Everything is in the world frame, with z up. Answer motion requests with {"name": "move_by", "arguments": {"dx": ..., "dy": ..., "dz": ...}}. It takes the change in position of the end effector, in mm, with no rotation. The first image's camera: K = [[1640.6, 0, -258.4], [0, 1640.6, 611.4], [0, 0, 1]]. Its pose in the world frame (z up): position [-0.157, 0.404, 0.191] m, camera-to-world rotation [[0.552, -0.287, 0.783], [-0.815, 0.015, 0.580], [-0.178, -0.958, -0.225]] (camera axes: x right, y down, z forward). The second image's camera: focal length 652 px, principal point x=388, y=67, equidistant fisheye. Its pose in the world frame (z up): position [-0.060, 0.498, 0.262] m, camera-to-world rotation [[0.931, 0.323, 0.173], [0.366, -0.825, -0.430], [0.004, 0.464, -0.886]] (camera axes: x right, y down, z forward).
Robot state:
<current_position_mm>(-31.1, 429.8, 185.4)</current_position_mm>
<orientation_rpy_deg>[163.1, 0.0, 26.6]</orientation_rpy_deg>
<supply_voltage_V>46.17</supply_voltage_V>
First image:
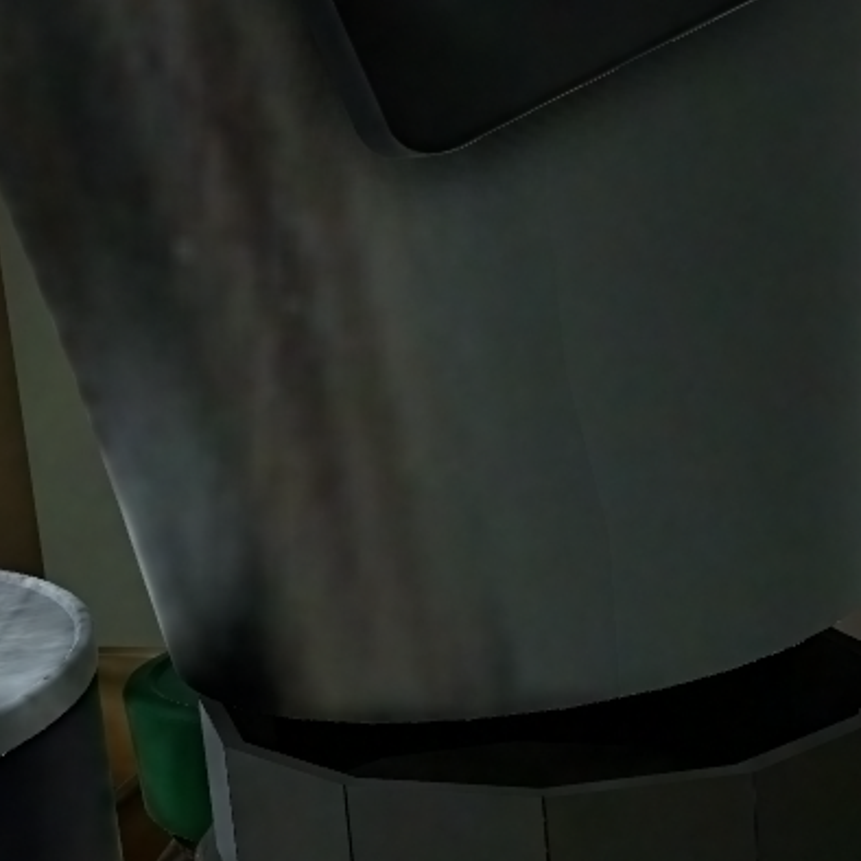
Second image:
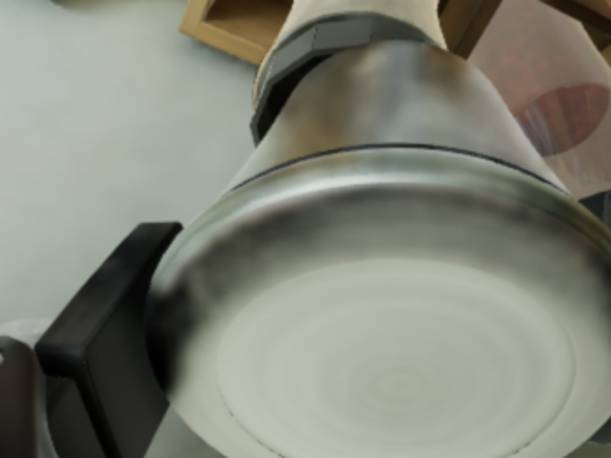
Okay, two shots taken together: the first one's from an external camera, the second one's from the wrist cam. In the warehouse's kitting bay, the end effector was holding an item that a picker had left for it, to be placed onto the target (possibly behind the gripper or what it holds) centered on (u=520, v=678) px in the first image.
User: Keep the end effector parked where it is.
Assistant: {"name": "move_by", "arguments": {"dx": 0.0, "dy": 0.0, "dz": 0.0}}
